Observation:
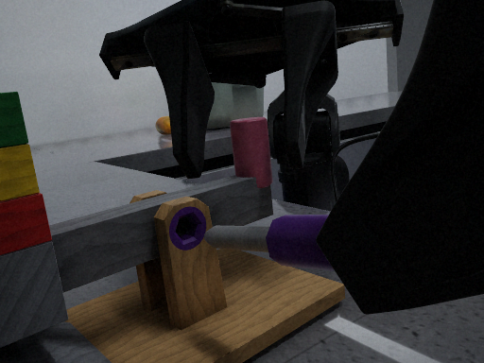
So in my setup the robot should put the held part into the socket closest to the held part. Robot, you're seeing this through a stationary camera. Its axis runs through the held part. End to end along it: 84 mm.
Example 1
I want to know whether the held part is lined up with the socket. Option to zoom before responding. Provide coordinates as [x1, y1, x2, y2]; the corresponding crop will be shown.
[160, 180, 280, 300]
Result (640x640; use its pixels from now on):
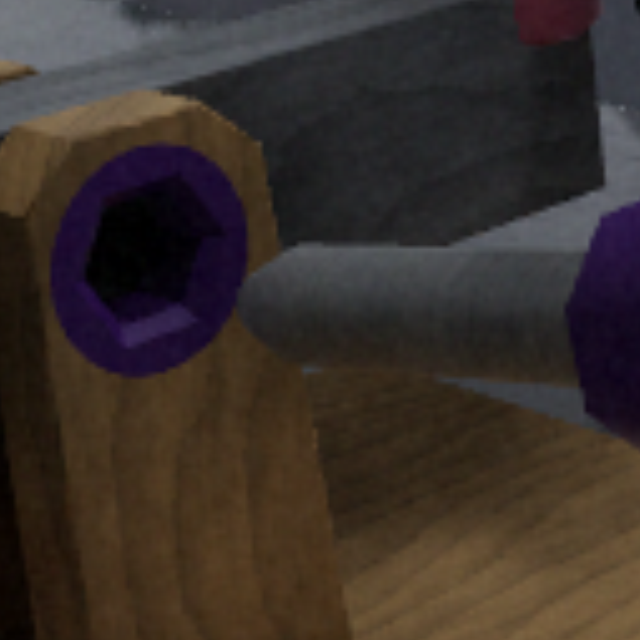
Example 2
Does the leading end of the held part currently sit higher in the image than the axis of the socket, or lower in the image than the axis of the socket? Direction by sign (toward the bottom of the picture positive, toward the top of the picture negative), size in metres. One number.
0.0006
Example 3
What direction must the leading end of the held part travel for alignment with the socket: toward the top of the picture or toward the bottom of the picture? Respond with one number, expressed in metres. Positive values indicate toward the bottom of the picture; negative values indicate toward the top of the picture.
-0.0006
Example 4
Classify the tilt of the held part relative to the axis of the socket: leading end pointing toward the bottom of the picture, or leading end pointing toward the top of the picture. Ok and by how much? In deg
9° down
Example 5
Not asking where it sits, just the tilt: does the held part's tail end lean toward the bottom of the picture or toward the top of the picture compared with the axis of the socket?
Up
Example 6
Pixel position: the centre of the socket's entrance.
[151, 259]
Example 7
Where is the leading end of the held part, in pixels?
[258, 303]
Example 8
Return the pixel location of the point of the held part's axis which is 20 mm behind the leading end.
[457, 312]
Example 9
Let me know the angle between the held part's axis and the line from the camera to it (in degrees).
38
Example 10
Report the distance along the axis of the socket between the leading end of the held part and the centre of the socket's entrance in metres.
0.0134 m
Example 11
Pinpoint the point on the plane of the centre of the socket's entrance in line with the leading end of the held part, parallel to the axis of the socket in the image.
[149, 267]
